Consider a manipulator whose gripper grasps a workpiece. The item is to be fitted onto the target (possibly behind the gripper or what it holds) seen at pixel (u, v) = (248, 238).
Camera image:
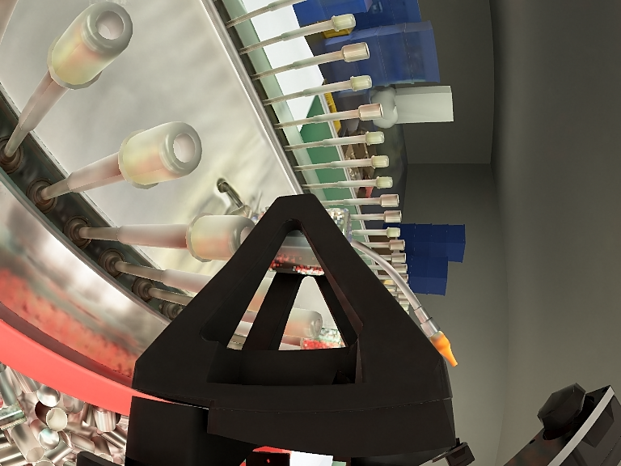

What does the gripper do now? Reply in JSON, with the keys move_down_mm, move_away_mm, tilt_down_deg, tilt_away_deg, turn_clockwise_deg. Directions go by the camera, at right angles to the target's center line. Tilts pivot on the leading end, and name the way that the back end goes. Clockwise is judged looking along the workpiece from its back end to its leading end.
{"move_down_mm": 0.4, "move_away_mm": 5.5, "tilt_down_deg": 0, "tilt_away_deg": -13, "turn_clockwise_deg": 0}

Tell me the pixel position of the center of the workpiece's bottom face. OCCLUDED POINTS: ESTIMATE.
x=266, y=238

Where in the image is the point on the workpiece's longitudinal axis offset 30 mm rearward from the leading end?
x=342, y=242

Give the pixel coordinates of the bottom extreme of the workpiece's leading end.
x=265, y=271

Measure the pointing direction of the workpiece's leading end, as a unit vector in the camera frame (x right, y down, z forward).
[-0.98, -0.04, 0.20]

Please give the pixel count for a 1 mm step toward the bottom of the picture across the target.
2.3

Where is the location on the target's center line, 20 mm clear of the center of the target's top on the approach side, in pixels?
x=288, y=240

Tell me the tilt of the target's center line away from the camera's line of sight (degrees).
52.7 degrees

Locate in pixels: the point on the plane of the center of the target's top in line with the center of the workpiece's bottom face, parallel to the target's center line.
x=240, y=237

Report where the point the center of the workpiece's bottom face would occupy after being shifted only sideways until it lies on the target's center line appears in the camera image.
x=274, y=240

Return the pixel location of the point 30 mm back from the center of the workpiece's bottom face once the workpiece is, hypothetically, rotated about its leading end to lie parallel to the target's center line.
x=338, y=242
